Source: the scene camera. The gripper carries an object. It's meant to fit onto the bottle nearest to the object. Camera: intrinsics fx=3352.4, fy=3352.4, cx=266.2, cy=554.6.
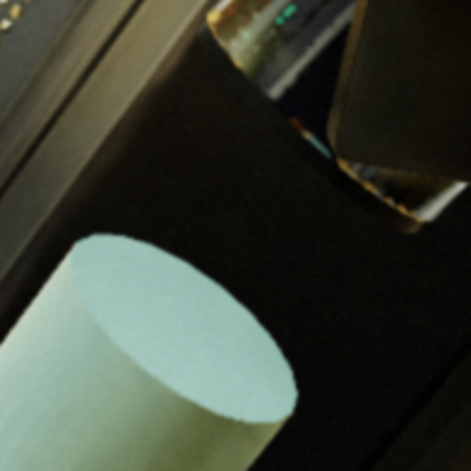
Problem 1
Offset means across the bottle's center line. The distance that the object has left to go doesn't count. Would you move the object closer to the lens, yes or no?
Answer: Yes
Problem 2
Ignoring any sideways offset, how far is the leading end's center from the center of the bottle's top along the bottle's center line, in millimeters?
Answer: 18 mm
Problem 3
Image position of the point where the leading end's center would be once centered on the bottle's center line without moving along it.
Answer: [273, 213]
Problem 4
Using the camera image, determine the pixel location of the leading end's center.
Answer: [306, 132]
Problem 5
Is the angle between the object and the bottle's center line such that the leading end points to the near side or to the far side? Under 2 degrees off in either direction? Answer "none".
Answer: near side
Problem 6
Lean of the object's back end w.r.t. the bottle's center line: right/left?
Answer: right
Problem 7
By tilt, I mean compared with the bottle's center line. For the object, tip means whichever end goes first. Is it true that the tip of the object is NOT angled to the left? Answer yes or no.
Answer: no
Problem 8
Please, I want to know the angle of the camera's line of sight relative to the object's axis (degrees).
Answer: 80
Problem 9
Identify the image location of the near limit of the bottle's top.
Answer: [151, 371]
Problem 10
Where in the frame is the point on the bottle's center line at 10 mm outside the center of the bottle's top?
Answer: [234, 263]
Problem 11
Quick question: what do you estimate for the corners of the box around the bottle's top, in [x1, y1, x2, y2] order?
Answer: [72, 233, 297, 421]
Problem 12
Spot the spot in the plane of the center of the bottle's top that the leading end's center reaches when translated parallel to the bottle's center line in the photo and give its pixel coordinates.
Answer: [224, 239]
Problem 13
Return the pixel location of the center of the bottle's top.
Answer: [186, 325]
